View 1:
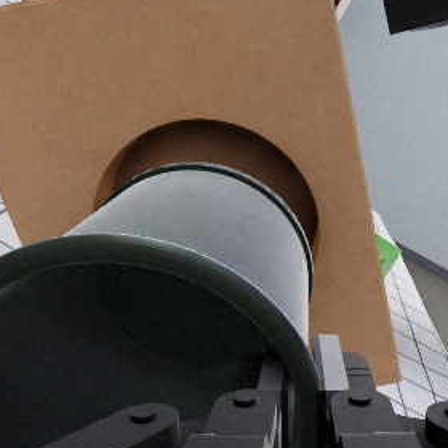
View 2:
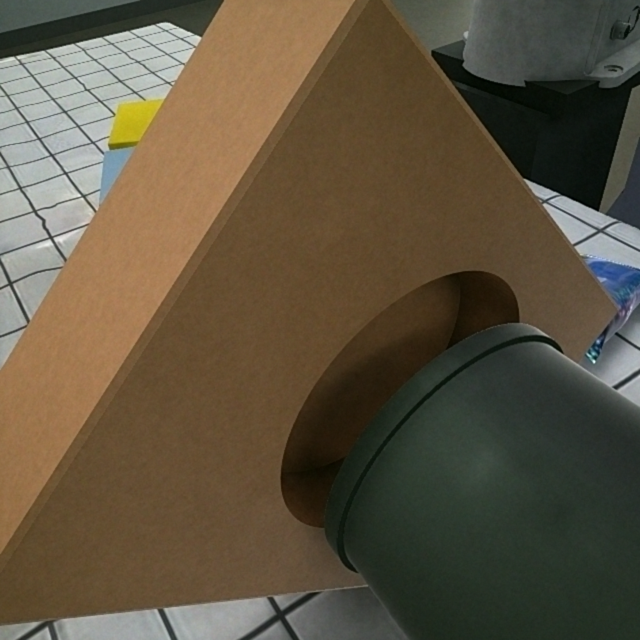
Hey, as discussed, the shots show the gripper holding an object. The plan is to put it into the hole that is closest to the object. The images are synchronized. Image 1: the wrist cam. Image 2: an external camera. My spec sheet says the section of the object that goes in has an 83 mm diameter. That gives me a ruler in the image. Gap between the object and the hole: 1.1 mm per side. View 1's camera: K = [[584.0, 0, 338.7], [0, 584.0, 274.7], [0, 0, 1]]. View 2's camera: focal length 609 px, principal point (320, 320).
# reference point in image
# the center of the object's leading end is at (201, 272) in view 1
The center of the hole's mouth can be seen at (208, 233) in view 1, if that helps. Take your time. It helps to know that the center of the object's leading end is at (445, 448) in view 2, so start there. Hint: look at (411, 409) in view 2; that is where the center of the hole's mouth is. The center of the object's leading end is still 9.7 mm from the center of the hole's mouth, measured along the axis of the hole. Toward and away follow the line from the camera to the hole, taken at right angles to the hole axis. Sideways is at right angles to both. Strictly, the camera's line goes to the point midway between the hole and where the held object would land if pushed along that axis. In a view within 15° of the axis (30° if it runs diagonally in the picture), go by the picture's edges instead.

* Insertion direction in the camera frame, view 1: [-0.07, -0.38, 0.92]
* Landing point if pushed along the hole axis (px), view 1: (205, 263)
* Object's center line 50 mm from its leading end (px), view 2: (598, 593)
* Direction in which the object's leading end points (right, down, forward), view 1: [-0.05, -0.37, 0.93]
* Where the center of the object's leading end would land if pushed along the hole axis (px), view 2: (421, 427)
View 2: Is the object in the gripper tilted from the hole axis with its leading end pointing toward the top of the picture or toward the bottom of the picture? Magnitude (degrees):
Up, 1 degree
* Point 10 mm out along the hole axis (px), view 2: (437, 431)
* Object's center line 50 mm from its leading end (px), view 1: (172, 334)
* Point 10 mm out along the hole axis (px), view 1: (204, 242)
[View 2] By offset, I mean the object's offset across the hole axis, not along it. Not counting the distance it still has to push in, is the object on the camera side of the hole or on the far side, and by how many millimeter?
On the far side, 12.1 mm.
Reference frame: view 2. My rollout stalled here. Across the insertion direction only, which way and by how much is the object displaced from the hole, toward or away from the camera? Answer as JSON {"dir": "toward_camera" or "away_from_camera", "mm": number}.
{"dir": "away_from_camera", "mm": 12.1}
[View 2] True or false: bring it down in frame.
False
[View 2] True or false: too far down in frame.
True
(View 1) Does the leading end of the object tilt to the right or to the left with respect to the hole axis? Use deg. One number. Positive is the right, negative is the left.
1
